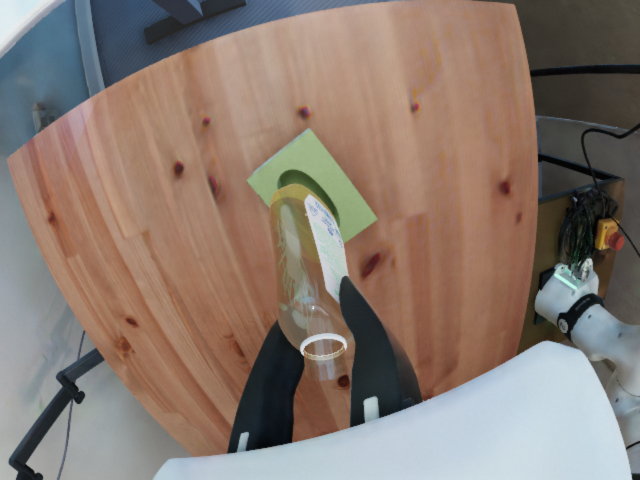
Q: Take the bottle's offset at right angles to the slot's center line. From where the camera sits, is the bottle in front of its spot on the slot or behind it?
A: in front

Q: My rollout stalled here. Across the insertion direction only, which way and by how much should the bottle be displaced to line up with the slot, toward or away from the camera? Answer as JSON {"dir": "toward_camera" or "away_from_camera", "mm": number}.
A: {"dir": "away_from_camera", "mm": 1.8}

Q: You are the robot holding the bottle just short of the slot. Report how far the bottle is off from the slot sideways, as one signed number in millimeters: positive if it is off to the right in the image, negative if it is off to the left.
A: -3.8 mm

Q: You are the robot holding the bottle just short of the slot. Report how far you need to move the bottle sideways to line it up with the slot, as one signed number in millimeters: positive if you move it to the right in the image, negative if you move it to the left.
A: +3.8 mm

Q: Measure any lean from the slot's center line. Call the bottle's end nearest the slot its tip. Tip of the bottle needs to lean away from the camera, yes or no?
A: Yes

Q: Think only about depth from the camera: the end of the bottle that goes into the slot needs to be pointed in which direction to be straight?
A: Away from the camera

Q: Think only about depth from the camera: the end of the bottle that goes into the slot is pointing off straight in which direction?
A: Toward the camera
